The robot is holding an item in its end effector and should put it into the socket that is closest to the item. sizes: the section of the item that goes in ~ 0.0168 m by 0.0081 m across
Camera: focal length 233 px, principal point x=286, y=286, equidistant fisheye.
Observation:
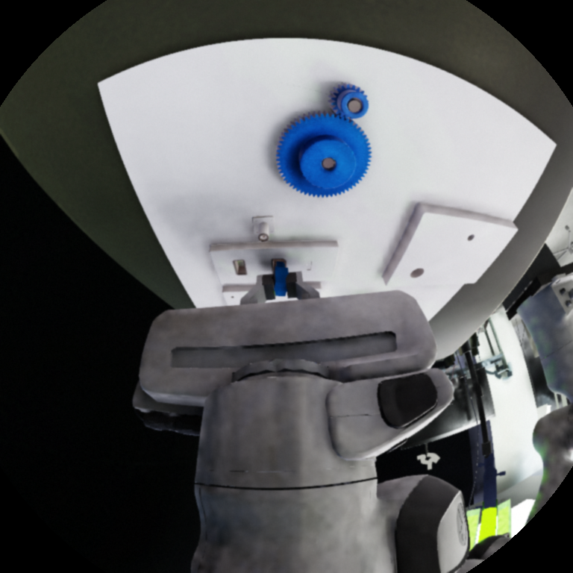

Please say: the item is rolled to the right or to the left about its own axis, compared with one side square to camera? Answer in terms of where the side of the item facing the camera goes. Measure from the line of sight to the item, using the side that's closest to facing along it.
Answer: right
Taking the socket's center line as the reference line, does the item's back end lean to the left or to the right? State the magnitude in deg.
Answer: 1° right
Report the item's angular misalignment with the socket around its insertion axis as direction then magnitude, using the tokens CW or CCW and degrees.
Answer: CW 11
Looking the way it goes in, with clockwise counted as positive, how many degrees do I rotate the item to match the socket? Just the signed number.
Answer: -11
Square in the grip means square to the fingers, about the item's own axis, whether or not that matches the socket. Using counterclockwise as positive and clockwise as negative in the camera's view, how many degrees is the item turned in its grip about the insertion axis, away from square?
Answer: -15°
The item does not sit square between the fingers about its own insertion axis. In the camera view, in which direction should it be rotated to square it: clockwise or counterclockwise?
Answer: Counterclockwise
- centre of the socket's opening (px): x=279, y=266
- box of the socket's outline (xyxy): [272, 259, 285, 273]
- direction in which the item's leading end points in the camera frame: [-0.06, -0.82, 0.57]
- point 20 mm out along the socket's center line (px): x=279, y=283
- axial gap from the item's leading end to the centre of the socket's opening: 0.5 mm
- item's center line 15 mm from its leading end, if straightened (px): x=279, y=280
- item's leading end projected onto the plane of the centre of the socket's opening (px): x=279, y=266
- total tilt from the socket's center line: 1°
